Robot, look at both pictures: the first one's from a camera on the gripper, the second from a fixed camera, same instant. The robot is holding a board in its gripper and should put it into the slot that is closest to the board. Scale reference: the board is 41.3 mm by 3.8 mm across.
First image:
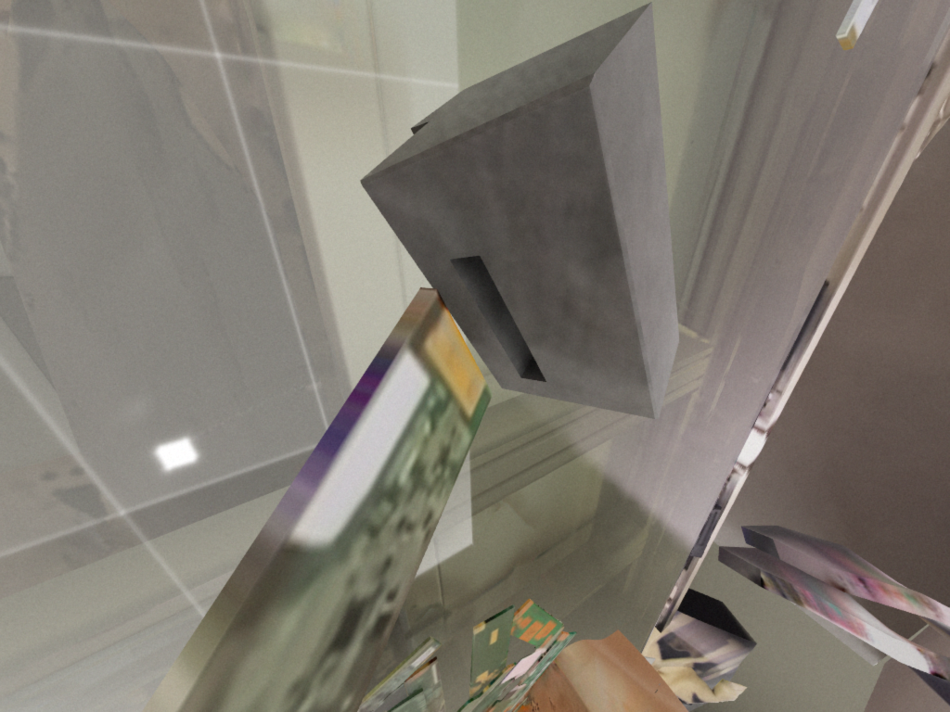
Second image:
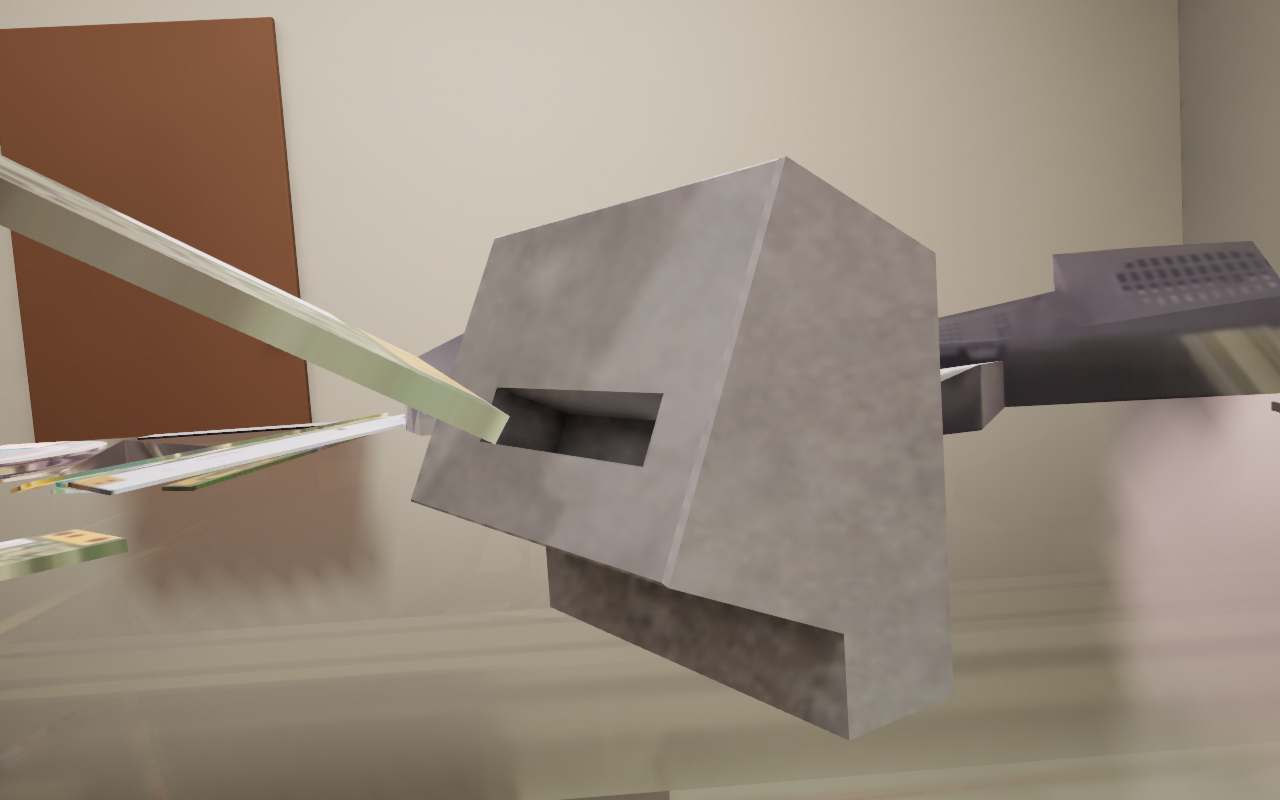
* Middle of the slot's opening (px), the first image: [504, 328]
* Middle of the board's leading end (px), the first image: [464, 350]
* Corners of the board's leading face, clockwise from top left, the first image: [422, 284], [439, 285], [492, 394], [481, 392]
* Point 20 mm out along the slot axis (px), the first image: [469, 389]
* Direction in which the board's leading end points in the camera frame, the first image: [0.38, -0.80, 0.47]
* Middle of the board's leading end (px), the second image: [446, 391]
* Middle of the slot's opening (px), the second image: [558, 420]
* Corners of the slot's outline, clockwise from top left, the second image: [496, 387], [663, 393], [642, 466], [479, 441]
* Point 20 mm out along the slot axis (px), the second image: [429, 374]
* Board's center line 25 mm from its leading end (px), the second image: [274, 311]
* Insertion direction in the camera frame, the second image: [0.78, 0.31, 0.54]
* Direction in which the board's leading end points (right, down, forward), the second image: [0.73, 0.39, 0.55]
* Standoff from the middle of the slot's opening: 14.1 mm
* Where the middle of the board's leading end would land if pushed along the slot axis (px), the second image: [532, 421]
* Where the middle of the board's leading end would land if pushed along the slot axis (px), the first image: [491, 308]
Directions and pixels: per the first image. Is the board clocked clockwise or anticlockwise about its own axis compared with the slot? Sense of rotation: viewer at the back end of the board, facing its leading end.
Clockwise
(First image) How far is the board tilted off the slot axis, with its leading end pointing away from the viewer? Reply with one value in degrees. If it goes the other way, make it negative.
+2
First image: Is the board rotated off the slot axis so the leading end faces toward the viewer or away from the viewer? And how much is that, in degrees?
2° away
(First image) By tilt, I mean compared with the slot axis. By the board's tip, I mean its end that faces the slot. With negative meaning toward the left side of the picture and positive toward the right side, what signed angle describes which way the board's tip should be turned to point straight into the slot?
+5°
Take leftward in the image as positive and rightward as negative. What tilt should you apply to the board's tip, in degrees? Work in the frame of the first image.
-5°
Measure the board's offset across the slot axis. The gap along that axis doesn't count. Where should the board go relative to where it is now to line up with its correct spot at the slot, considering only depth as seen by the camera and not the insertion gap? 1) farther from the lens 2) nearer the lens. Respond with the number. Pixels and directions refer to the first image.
1
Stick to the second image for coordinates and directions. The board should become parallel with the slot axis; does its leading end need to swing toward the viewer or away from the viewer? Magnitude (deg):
2° toward
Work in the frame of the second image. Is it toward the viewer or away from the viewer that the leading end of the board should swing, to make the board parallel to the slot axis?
Toward
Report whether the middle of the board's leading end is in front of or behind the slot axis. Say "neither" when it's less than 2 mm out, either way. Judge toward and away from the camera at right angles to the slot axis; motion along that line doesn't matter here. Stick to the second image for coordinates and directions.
Behind
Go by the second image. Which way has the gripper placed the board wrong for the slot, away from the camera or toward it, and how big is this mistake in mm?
Away from the camera, 7.5 mm.
